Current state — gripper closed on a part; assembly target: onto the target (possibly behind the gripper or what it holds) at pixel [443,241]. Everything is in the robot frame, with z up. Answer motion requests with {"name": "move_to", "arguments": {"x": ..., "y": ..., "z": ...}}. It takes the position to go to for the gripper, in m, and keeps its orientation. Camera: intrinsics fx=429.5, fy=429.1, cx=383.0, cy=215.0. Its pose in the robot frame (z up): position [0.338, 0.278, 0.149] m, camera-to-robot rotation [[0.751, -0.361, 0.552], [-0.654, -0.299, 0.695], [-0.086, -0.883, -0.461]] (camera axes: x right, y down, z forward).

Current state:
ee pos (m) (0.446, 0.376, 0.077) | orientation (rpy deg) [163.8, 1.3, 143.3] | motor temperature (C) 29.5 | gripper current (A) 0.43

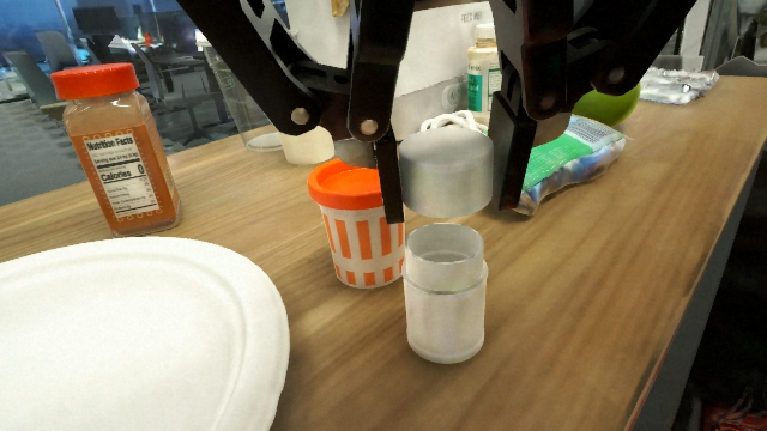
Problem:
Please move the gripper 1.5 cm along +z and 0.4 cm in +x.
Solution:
{"name": "move_to", "arguments": {"x": 0.450, "y": 0.376, "z": 0.092}}
